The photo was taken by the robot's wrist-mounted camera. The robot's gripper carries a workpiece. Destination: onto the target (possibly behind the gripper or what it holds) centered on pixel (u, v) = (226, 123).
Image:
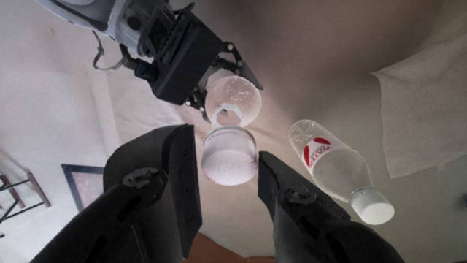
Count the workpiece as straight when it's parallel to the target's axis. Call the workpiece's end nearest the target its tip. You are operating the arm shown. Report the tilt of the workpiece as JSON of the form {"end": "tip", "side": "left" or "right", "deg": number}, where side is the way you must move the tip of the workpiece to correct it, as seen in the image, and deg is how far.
{"end": "tip", "side": "right", "deg": 9}

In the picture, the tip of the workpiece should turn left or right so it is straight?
right

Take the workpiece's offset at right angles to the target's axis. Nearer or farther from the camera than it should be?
farther

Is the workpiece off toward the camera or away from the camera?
away from the camera

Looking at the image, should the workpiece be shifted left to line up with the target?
Yes

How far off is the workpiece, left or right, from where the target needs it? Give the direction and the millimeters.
6.7 mm right

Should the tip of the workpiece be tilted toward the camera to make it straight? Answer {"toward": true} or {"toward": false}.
{"toward": false}

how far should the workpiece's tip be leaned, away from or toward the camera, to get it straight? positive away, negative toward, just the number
+14°

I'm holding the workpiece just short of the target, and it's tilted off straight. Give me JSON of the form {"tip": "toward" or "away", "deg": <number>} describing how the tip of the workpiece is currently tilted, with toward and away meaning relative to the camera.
{"tip": "toward", "deg": 14}
